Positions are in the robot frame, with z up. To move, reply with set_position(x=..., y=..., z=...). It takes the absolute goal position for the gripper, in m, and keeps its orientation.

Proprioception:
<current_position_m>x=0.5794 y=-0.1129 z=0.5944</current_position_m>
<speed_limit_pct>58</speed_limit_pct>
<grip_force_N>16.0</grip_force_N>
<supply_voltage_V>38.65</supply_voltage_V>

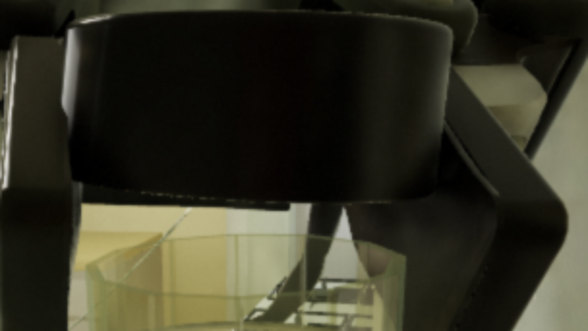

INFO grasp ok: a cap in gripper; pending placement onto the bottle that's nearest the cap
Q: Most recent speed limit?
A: 58%
